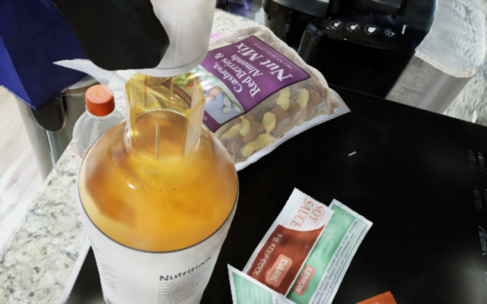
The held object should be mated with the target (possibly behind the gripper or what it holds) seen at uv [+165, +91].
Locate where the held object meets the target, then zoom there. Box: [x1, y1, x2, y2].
[60, 0, 240, 180]
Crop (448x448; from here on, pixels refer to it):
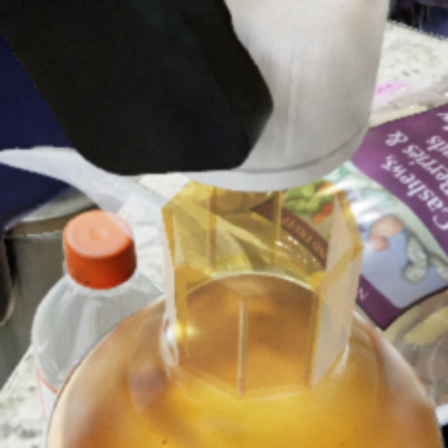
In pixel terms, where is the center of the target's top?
(263, 227)
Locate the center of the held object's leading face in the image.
(246, 96)
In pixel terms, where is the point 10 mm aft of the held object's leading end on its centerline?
(250, 30)
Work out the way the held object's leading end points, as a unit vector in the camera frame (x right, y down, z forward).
[-0.20, 0.54, 0.82]
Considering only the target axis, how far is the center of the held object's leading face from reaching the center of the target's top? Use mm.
13.7 mm
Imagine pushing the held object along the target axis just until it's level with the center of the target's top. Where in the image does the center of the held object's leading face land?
(243, 177)
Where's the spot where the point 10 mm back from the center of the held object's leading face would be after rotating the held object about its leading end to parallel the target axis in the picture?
(248, 28)
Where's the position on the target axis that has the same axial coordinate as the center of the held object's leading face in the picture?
(268, 147)
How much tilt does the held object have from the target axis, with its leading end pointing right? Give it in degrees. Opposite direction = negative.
-1
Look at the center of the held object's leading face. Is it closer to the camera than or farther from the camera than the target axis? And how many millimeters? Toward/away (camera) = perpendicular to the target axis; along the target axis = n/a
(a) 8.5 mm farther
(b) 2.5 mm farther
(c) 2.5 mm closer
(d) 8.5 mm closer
a
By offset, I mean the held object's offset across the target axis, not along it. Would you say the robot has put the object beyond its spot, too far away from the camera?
Yes
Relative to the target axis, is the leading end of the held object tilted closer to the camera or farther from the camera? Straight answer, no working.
Farther
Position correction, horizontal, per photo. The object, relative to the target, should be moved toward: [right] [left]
Right
